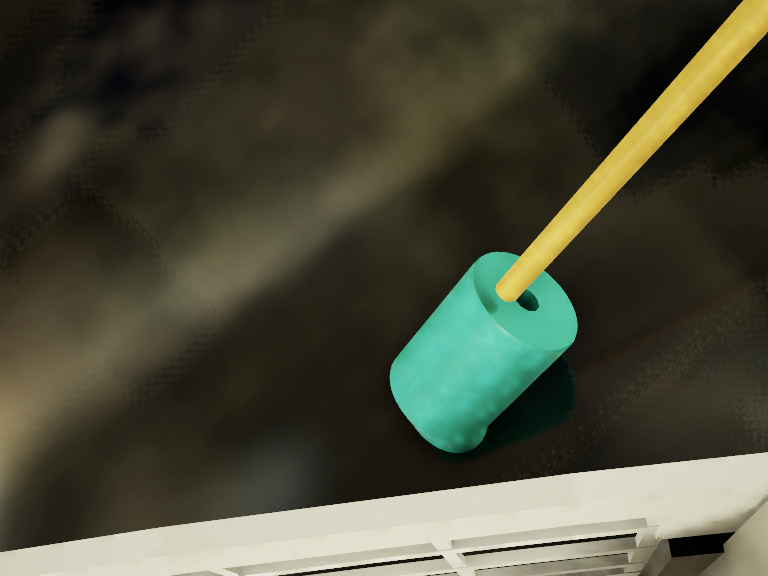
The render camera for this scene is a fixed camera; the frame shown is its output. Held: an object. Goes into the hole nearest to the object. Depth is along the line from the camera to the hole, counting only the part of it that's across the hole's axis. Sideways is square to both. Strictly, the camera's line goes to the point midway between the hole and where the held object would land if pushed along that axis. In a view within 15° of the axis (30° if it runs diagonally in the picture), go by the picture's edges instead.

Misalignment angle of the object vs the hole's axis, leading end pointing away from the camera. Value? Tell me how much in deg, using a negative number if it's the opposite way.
-11
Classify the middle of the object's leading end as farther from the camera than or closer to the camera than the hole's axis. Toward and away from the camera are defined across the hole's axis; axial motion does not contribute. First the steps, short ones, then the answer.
Leading end at [503, 295], hole at [526, 299]
Gap along the axis ≈ 3.7 mm
Pushed straight in, it lands at [492, 307]
Its miss has a component of 28.3 px closer to the camera
Scale that way ≈ 3.02 px/mm
Offset = 28.3 / 3.02 = 9.4 mm
Answer: closer
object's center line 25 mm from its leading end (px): [592, 196]
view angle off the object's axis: 66 degrees
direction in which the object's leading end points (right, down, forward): [-0.55, 0.68, 0.49]
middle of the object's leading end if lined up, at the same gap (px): [536, 287]
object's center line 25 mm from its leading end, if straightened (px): [584, 203]
